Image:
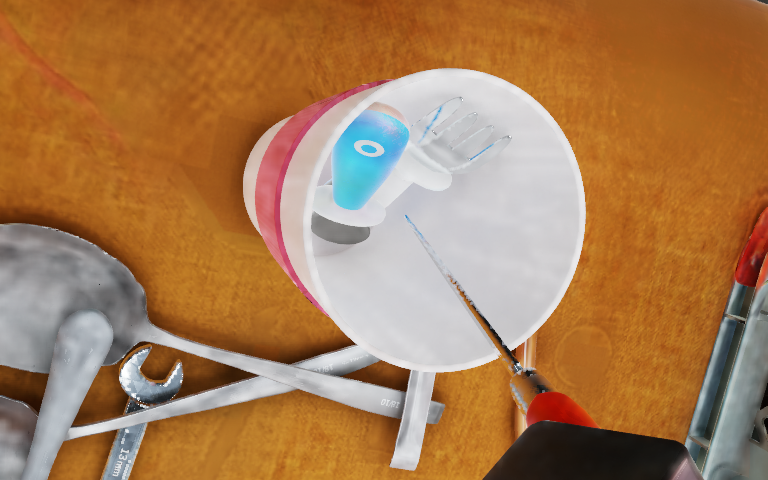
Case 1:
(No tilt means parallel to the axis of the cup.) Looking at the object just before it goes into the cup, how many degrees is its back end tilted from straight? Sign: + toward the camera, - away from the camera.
+8°
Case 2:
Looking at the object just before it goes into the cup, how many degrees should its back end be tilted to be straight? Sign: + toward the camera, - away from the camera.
-8°
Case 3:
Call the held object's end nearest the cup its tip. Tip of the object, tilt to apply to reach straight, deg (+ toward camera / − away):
8°
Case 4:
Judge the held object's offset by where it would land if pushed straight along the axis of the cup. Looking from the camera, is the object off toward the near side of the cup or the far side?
Near side
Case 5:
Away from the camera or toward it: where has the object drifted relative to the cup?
Toward it
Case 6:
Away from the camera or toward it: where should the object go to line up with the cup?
Away from it
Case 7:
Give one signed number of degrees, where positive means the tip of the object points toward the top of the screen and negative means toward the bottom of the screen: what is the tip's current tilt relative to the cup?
10
